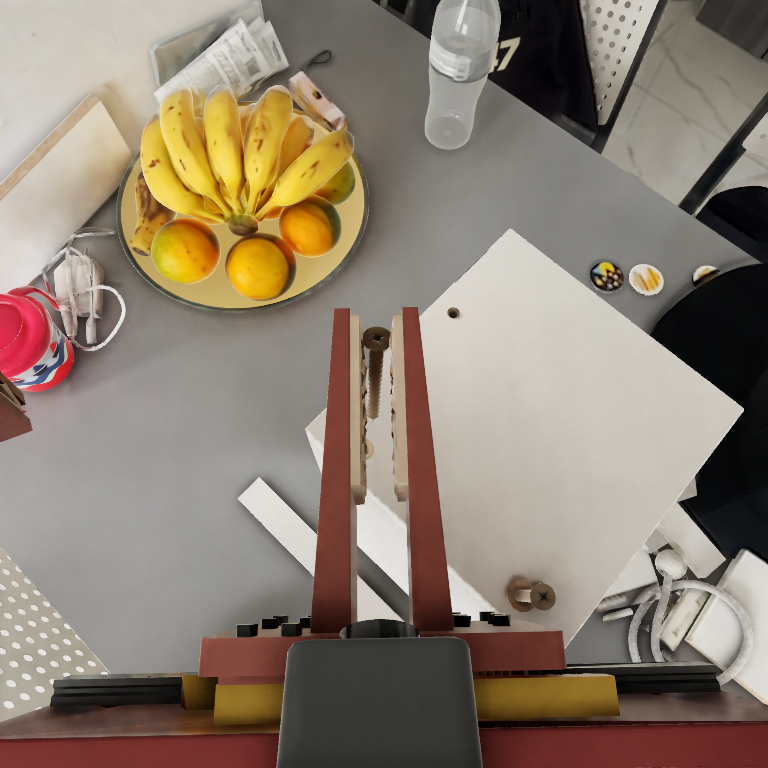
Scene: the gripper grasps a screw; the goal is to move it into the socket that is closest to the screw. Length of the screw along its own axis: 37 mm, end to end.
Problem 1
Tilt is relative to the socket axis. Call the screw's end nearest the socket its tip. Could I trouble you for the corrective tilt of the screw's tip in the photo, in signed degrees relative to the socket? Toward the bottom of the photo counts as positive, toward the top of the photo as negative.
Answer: -17°
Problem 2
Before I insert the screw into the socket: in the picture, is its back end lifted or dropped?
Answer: Lifted
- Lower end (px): (372, 423)
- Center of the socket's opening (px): (363, 449)
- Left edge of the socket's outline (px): (353, 449)
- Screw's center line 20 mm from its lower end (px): (374, 380)
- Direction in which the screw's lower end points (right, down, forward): [-0.05, 0.59, 0.80]
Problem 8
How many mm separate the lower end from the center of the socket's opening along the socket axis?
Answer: Can't tell exactly when looking along the axis: probably 29 to 50 mm. A side view would settle it.
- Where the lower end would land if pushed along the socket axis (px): (371, 450)
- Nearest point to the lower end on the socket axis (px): (362, 421)
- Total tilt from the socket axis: 17°
